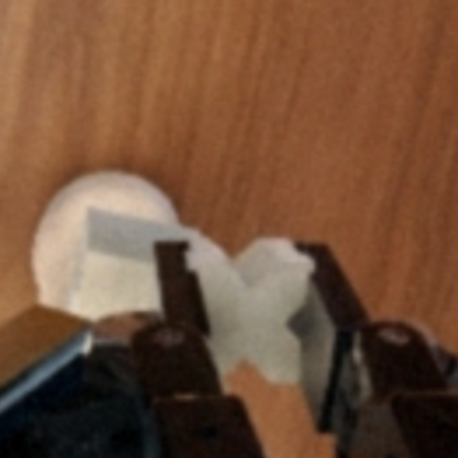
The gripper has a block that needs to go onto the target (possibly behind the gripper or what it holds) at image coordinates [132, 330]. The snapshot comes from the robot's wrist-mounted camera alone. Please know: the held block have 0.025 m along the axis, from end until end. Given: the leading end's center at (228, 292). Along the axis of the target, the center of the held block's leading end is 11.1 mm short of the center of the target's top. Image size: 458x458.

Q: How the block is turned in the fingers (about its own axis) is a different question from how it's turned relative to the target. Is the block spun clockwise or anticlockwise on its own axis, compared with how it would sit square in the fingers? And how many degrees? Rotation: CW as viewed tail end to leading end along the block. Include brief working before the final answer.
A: Across its leading end, its midline runs from (172, 291) to (283, 293)
Square in the fingers, that would run from (172, 291) to (283, 292)
So it's rolled about 0°
Final answer: 0 degrees

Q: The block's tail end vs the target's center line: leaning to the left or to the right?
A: right

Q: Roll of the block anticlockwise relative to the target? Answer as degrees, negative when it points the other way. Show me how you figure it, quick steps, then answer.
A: Across its leading end, its midline runs from (172, 291) to (283, 293)
Matched to the target, that would run from (174, 280) to (282, 303)
So it's rolled about 11° anticlockwise
Final answer: 11

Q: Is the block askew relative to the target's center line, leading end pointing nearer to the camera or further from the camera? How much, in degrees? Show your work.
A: If it were straight, the block would be seen about 28° from end-on
It's seen about 16° from end-on
Its tail end leans 28 - 16 = 12° nearer to the camera, so its leading end points further from the camera
Final answer: 12 degrees further

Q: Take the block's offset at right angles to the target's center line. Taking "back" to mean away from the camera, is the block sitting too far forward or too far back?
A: too far forward

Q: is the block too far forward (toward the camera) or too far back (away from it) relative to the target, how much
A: too far forward, 11.6 mm
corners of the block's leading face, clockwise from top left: (175, 235), (287, 238), (279, 346), (170, 345)
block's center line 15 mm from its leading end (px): (240, 310)
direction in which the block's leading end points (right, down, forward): [0.01, -0.09, 1.00]
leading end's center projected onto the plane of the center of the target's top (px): (222, 270)
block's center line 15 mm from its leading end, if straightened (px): (238, 326)
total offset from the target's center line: 25.1 mm
